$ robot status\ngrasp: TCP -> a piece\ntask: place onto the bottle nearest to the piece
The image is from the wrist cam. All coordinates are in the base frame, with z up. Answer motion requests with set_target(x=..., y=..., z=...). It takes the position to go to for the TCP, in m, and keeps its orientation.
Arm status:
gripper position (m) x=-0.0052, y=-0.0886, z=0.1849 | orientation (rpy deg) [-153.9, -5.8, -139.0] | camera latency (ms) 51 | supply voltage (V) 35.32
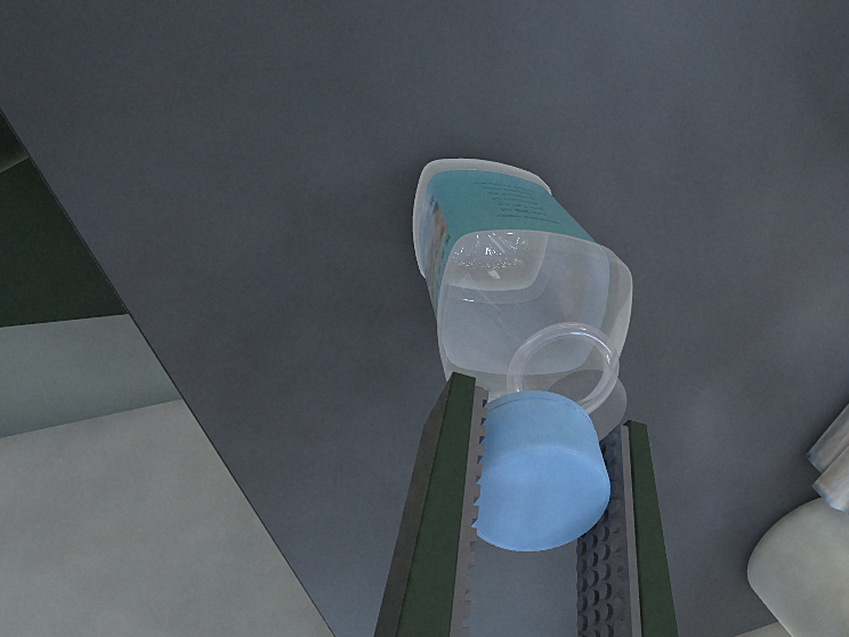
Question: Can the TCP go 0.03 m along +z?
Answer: set_target(x=-0.0052, y=-0.0886, z=0.2149)
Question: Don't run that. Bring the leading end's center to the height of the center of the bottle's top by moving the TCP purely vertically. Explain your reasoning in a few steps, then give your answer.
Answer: Now at x=-0.0052, y=-0.0886, z=0.1849
Move by x=0.0000, y=0.0000, z=-0.0337
x: -0.0052 + 0.0000 = -0.0052
y: -0.0886 + 0.0000 = -0.0886
z: 0.1849 - 0.0337 = 0.1512
=> set_target(x=-0.0052, y=-0.0886, z=0.1512)
